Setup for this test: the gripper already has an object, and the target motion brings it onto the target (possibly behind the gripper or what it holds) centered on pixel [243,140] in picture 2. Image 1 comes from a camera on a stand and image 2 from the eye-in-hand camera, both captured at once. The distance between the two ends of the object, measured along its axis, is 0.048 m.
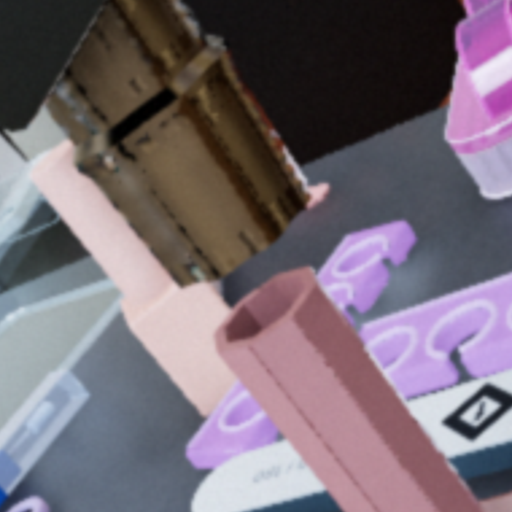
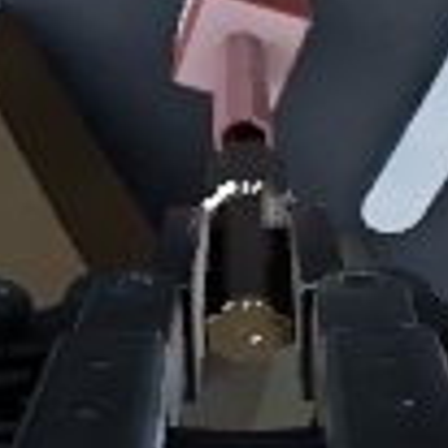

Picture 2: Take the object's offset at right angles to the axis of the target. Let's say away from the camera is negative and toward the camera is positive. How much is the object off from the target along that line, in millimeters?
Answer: -3 mm
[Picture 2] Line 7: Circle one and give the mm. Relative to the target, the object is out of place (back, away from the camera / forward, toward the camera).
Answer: Back, away from the camera, 3 mm
